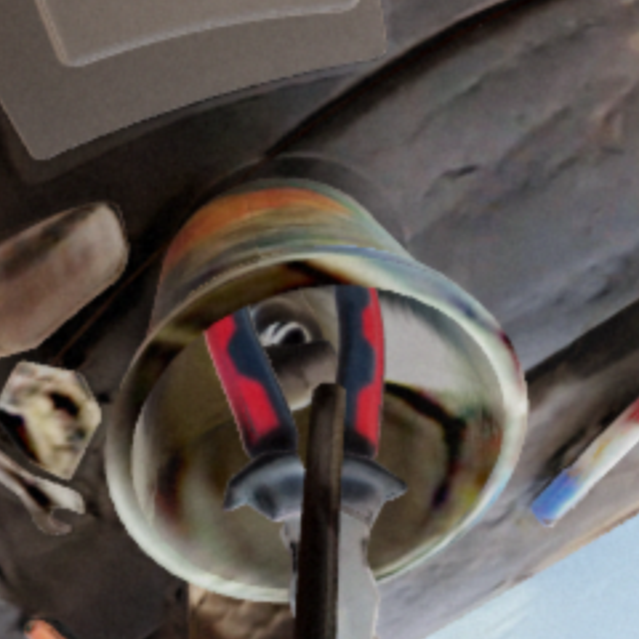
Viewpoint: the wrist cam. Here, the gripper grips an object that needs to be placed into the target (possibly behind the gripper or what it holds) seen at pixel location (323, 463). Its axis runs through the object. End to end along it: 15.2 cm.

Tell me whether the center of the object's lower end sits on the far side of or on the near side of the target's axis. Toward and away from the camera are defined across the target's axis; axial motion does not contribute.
near side
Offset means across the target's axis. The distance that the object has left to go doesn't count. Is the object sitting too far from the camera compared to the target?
No
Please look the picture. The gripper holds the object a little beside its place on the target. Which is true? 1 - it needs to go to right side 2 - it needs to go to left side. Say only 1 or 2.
2
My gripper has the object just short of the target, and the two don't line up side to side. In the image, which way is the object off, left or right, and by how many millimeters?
Right, 6.0 mm
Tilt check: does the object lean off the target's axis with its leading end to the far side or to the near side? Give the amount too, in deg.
10° to the near side
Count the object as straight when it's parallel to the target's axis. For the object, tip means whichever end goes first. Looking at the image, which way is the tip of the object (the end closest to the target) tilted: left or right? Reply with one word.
right
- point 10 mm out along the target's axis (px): [331, 488]
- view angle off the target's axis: 39°
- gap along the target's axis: 4.0 mm
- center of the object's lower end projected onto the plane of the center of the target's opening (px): [325, 385]
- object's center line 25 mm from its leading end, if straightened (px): [352, 460]
